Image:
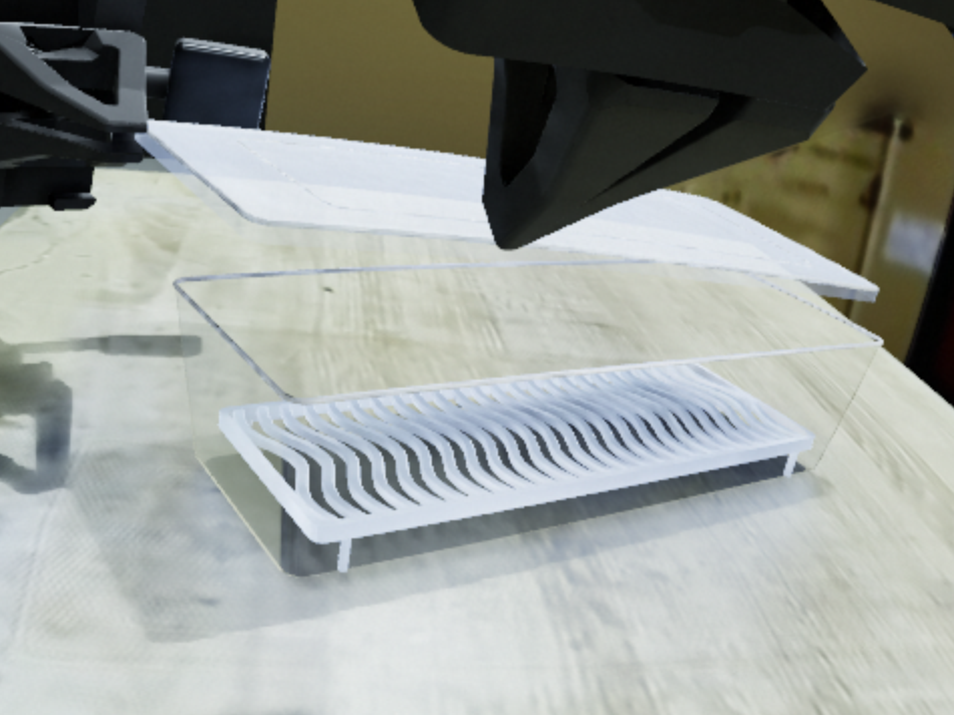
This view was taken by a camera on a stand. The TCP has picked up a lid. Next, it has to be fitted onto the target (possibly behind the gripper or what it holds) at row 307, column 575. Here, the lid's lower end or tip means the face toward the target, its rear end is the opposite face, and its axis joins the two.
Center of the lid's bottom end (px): [555, 217]
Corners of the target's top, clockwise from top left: [165, 278], [722, 259], [890, 342], [288, 403]
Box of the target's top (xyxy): [165, 259, 890, 403]
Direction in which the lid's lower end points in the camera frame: [-0.21, 0.86, 0.46]
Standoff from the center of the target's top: 31.5 mm
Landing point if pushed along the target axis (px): [540, 298]
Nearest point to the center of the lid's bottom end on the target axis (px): [591, 225]
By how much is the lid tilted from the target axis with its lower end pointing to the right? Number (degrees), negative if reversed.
-6
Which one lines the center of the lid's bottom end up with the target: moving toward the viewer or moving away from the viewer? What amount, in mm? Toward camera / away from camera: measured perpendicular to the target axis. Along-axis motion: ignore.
Unclear from this view: somewhere between 9.0 mm toward and 2.0 mm away. A closer look or another angle would help.
